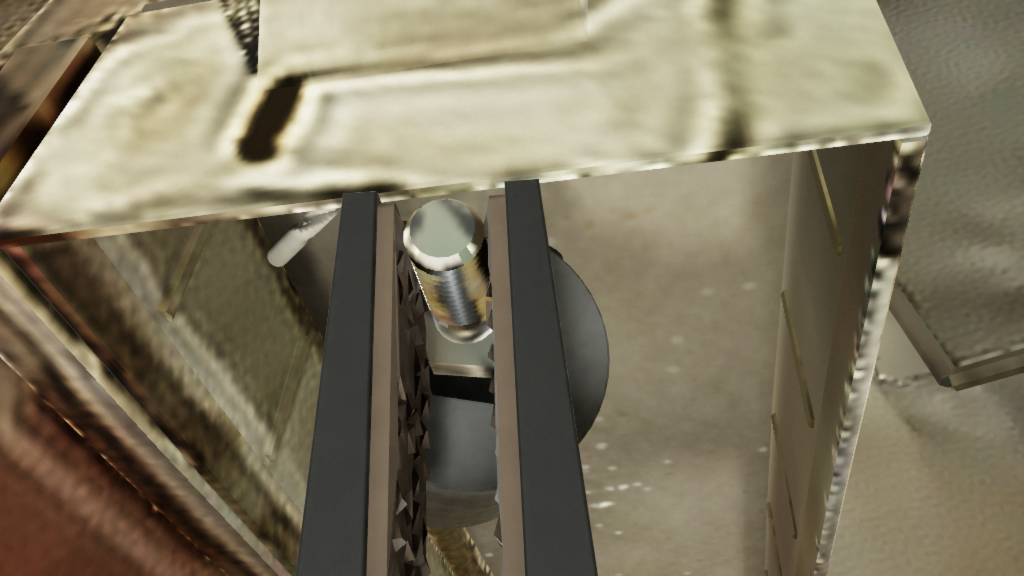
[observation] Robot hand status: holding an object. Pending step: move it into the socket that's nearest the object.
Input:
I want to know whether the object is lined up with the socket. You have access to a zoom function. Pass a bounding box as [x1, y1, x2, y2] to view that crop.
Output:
[300, 240, 560, 500]
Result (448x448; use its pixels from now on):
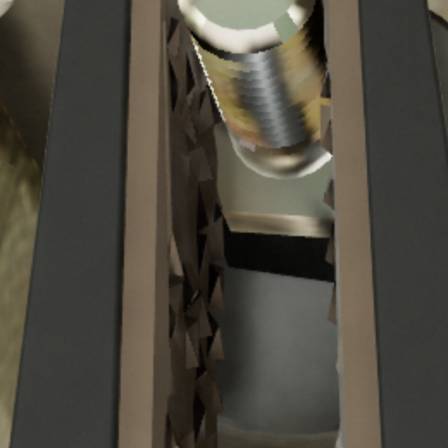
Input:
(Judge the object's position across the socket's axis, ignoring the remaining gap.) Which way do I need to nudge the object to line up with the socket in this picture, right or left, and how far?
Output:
Right, 1.0 mm
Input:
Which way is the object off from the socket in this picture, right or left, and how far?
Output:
Left, 1.0 mm
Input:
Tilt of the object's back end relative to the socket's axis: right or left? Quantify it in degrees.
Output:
11.1° left
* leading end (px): (293, 151)
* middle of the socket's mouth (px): (295, 184)
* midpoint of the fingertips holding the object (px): (265, 12)
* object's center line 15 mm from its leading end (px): (275, 85)
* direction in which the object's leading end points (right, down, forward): [0.06, 0.40, 0.92]
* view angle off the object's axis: 21.6°
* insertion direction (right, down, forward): [-0.14, 0.39, 0.91]
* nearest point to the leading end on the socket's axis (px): (304, 155)
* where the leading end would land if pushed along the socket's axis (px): (285, 181)
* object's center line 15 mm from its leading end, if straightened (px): (312, 87)
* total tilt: 11.4°
